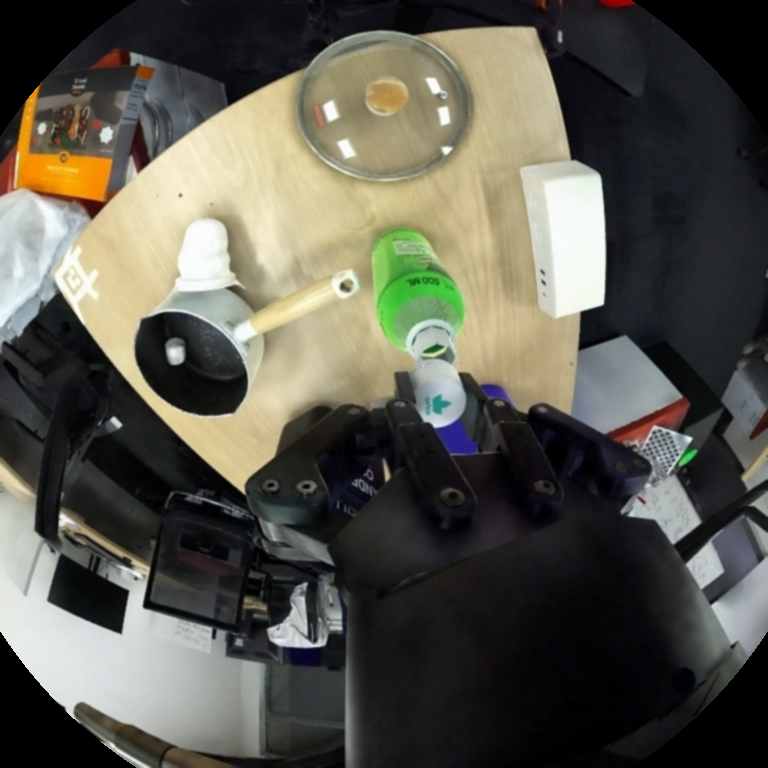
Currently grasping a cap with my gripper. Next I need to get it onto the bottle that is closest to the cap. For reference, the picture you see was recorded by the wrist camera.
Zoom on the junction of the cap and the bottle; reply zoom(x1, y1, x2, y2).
zoom(390, 320, 500, 430)
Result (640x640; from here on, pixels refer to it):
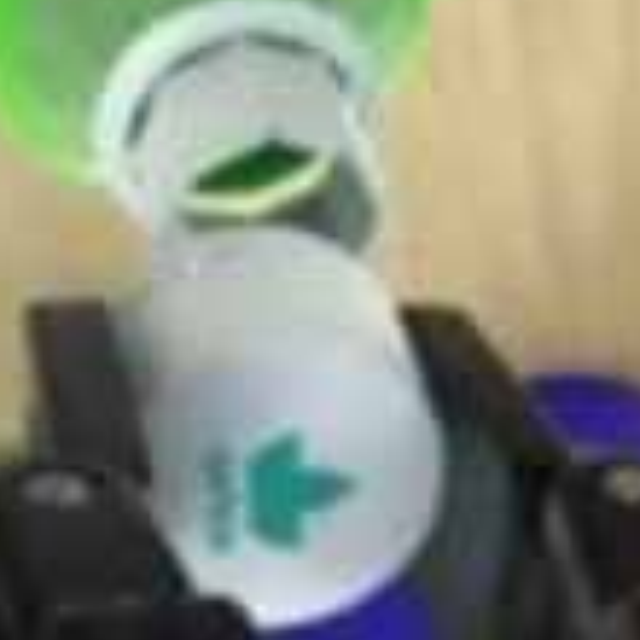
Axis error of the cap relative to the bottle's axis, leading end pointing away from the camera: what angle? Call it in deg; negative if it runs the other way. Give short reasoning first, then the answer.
If it were straight, the cap would be seen about 42° from end-on
It's seen about 32° from end-on
Its tail end leans 42 - 32 = 10° nearer to the camera, so its leading end points further from the camera
Answer: 10
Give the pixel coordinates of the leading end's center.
[244, 366]
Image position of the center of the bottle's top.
[274, 230]
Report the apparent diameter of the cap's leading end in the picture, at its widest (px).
315 px
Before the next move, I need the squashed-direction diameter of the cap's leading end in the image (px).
268 px
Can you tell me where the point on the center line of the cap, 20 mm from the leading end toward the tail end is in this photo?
[278, 489]
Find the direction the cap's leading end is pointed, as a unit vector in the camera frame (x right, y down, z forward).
[-0.01, -0.52, 0.85]
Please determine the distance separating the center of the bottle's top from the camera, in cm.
18.5 cm
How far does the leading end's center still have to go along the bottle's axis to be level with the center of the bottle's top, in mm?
17.7 mm
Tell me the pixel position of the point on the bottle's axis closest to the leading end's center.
[309, 342]
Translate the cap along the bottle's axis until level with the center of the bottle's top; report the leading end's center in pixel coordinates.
[214, 253]
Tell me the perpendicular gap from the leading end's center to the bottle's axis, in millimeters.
6.5 mm
